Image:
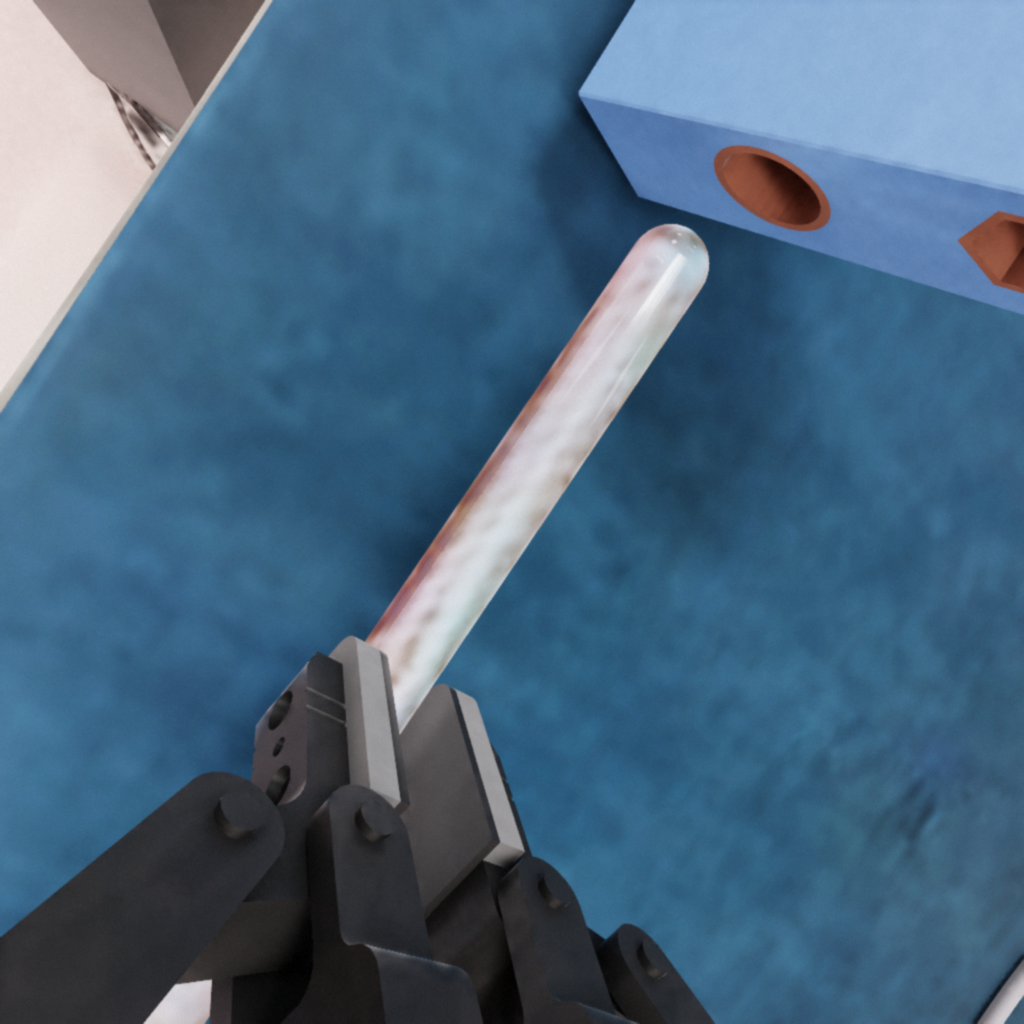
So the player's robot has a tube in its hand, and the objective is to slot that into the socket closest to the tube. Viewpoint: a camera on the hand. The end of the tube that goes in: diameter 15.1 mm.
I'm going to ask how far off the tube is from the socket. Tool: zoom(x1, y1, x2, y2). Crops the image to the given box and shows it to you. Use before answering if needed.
zoom(444, 0, 1024, 580)
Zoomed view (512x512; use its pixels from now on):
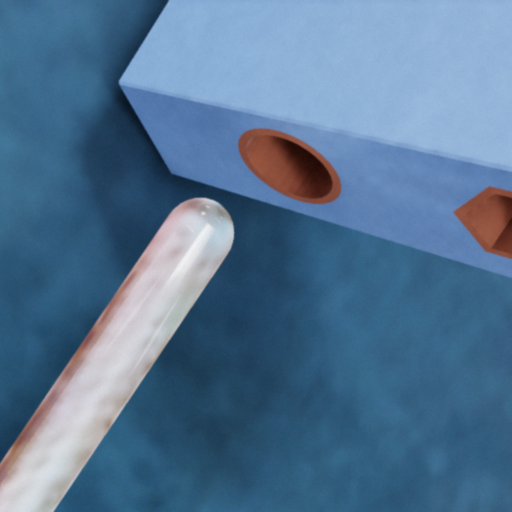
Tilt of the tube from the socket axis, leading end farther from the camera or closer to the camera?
Farther
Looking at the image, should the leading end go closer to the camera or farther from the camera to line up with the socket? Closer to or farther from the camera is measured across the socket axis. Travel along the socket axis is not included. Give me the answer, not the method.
Farther
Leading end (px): (217, 206)
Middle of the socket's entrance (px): (288, 168)
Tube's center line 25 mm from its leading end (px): (152, 301)
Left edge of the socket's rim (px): (247, 142)
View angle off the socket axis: 64.6°
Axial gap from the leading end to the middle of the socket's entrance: 15 mm
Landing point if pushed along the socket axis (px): (256, 145)
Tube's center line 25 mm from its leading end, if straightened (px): (154, 305)
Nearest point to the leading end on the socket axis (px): (248, 229)
